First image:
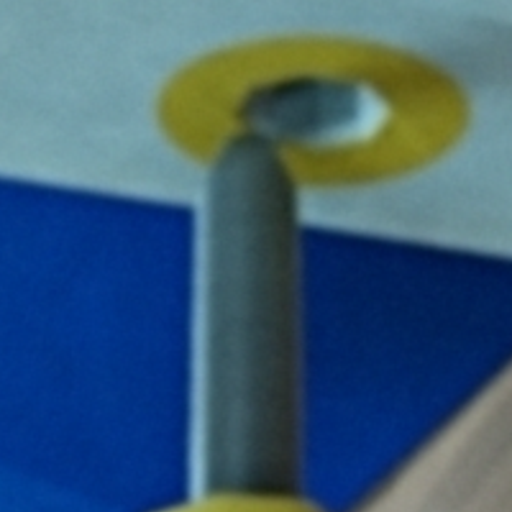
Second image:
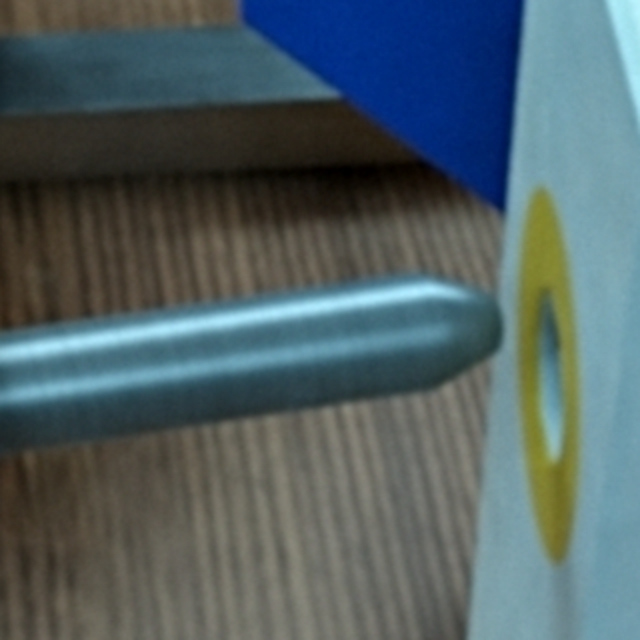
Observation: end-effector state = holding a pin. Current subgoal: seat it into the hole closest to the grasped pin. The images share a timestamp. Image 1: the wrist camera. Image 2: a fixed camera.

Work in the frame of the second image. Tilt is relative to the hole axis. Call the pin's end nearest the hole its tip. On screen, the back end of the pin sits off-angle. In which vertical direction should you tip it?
Up
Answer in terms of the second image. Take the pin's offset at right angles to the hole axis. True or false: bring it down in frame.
True
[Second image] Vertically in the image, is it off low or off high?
High
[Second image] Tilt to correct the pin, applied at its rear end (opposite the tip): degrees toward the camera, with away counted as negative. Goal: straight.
-7.4°
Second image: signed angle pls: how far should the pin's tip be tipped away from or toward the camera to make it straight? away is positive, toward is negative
-7.4°
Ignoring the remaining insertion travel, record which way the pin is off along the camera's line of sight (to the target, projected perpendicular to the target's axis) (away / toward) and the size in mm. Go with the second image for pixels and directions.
Toward, 4 mm
